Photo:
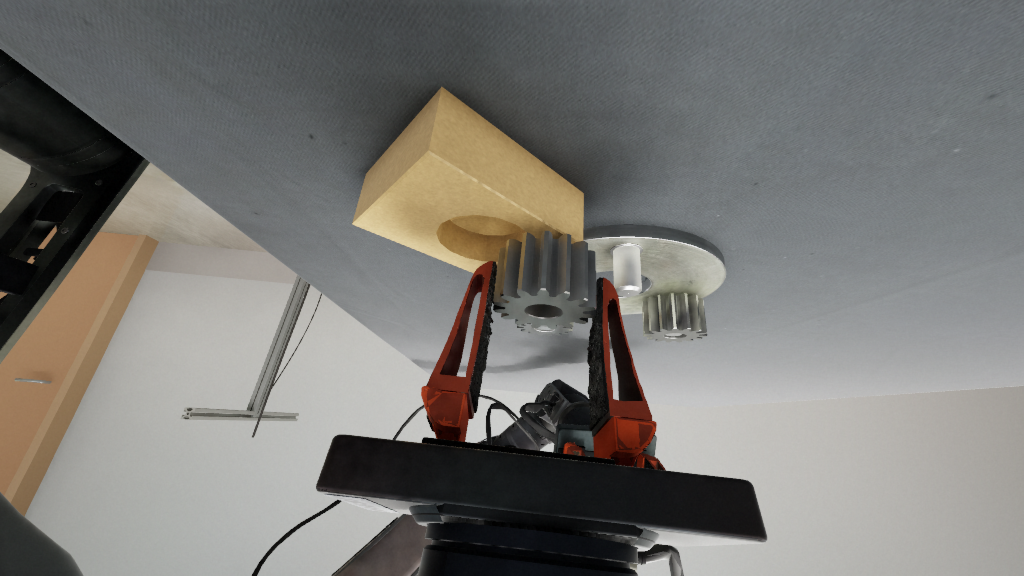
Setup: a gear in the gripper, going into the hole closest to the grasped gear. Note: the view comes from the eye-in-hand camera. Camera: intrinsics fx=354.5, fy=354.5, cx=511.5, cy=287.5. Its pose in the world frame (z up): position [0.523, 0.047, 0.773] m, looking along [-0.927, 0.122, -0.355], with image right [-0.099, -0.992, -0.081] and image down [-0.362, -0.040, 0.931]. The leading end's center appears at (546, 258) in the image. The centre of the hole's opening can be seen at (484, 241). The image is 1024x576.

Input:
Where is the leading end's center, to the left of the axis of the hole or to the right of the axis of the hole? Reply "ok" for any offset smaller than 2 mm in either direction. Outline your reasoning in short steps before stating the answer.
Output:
Leading end at (546, 258), hole at (484, 241)
Gap along the axis ≈ 7.0 mm
Pushed straight in, it lands at (547, 243)
Its miss has a component of 63.2 px to the right
Scale that way ≈ 2.23 px/mm
Offset = 63.2 / 2.23 = 28.3 mm
So: right
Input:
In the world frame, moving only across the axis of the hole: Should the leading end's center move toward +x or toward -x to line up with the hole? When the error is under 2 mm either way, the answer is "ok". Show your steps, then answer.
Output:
Move to the right ≈ -28.3 mm, along [-0.13, -0.99, 0.00]
Move away from the viewer ≈ 2.8 mm, along [-0.99, 0.13, 0.00]
x: -28.3 × -0.13 + 2.8 × -0.99 = 0.9 mm
So: ok
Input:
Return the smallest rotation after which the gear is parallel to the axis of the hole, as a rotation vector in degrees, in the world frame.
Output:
[0, -5, 0]
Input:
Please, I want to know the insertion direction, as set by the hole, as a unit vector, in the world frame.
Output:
[0.00, 0.00, -1.00]
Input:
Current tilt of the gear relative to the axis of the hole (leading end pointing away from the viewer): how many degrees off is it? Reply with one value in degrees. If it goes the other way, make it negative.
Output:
4
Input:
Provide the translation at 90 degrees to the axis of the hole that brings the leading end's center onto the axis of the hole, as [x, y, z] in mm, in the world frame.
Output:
[1.0, 28.4, 0.0]
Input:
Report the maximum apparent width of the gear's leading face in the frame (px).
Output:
97 px
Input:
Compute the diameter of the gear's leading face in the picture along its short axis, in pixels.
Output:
50 px
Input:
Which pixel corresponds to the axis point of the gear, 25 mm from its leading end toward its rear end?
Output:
(543, 311)
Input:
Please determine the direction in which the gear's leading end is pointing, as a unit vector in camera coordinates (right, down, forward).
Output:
[0.09, -0.90, 0.43]
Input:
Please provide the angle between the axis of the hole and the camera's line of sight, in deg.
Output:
62 deg
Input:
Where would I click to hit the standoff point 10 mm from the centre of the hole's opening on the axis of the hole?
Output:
(482, 261)
